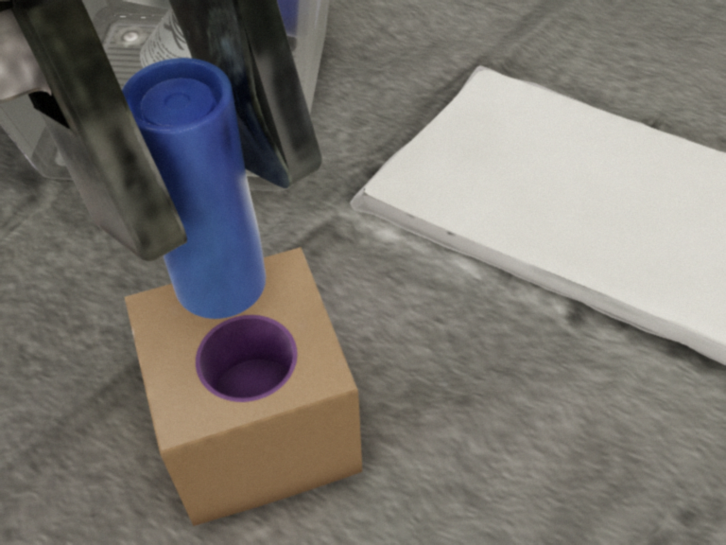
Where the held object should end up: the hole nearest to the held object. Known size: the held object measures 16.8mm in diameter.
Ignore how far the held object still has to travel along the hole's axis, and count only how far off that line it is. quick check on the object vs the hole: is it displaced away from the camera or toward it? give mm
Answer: toward the camera, 1.1 mm
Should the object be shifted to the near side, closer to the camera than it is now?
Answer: No
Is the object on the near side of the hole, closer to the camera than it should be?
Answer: Yes
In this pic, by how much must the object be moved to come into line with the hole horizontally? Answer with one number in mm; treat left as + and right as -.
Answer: -1.4 mm
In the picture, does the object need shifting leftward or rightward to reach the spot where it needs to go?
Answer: It needs shifting rightward.
